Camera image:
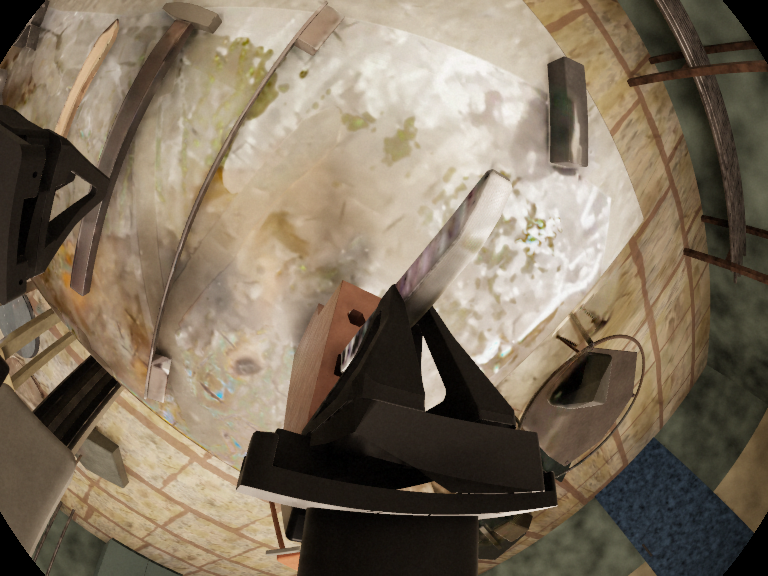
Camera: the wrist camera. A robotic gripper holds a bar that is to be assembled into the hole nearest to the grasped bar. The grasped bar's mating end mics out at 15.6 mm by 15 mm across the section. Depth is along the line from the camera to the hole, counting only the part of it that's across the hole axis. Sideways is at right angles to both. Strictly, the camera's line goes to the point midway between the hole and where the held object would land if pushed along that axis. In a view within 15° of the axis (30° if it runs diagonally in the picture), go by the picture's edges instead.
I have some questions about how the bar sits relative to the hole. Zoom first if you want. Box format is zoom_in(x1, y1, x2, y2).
zoom_in(300, 320, 400, 420)
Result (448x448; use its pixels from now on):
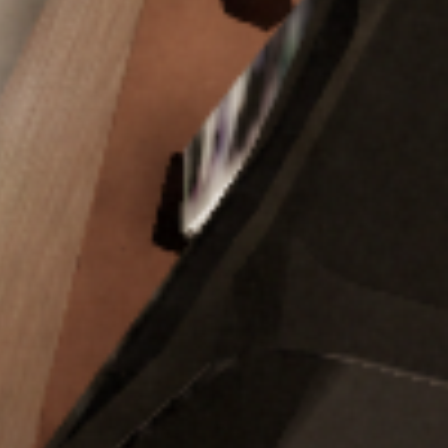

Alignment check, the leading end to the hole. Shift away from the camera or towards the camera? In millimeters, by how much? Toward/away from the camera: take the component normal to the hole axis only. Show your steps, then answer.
Leading end at (228, 201), hole at (209, 214)
Gap along the axis ≈ 3.5 mm
Pushed straight in, it lands at (218, 210)
Its miss has a component of 9.6 px away from the camera
Scale that way ≈ 5.48 px/mm
Offset = 9.6 / 5.48 = 1.8 mm
Answer: towards, 1.8 mm

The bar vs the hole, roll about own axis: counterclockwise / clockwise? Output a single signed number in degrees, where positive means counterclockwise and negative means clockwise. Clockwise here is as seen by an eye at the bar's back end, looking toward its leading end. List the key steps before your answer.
Across its leading end, its midline runs from (180, 193) to (275, 208)
Matched to the hole, that would run from (181, 185) to (274, 216)
So it's rolled about 11° counterclockwise
Answer: 11
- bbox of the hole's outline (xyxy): [150, 149, 265, 280]
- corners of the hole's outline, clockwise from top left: (170, 149), (265, 186), (249, 280), (150, 244)
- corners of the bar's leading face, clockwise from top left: (180, 147), (273, 162), (276, 255), (180, 241)
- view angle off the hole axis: 34°
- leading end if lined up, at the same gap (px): (219, 205)
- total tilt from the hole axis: 5°
